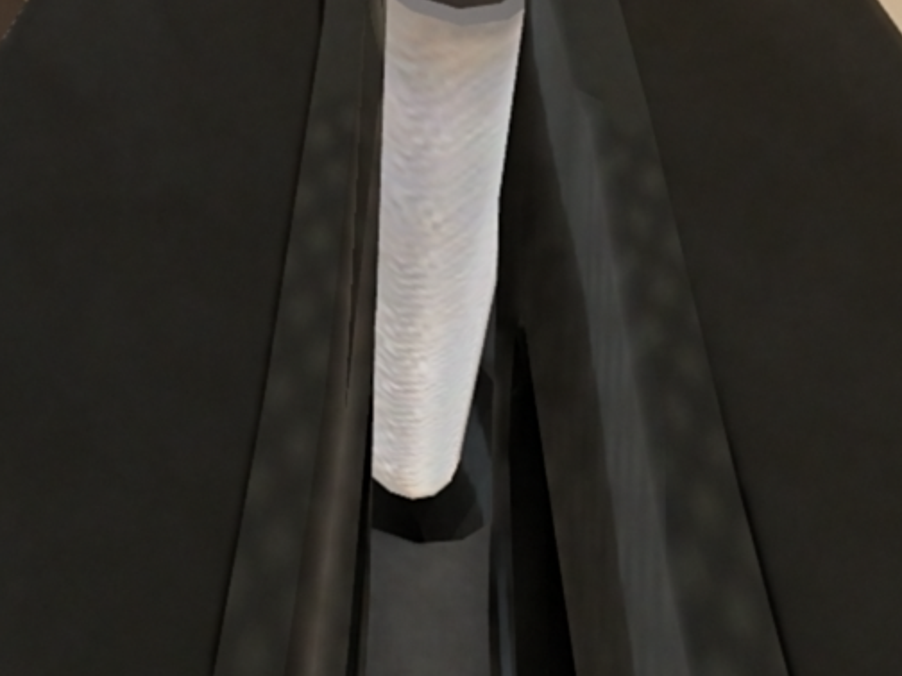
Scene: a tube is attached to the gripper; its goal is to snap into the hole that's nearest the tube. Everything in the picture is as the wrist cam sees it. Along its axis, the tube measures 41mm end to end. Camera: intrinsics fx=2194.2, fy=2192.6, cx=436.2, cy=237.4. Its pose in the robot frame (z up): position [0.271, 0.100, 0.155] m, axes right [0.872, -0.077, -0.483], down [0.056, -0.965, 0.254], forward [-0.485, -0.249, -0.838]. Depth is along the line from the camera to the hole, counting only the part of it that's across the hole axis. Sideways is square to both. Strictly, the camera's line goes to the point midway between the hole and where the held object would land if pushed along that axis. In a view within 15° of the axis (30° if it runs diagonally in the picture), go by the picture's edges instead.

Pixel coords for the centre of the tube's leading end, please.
x=403, y=429
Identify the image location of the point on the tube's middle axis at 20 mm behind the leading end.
x=416, y=231
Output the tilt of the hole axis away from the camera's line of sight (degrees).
36.2
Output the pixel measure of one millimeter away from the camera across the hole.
18.3
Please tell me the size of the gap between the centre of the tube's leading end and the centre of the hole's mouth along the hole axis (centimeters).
0.23
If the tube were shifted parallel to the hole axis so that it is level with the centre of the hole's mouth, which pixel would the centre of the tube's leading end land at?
x=388, y=457
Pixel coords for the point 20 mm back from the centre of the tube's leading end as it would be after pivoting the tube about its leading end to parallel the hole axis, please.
x=561, y=142
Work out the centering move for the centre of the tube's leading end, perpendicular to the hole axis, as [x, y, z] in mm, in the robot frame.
[-0.4, 1.1, -1.8]
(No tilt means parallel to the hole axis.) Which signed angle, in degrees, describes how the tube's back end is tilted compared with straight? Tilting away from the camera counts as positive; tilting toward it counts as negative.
-17.6°
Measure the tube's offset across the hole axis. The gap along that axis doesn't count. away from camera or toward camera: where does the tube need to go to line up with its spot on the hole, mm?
away from camera, 2.1 mm
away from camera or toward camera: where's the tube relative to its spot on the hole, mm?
toward camera, 2.1 mm
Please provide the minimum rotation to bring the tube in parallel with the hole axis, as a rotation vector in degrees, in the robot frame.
[-14, 13, -3]
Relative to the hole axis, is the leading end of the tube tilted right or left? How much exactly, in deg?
8.5° right
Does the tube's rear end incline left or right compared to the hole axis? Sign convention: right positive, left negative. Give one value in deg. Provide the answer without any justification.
-8.5
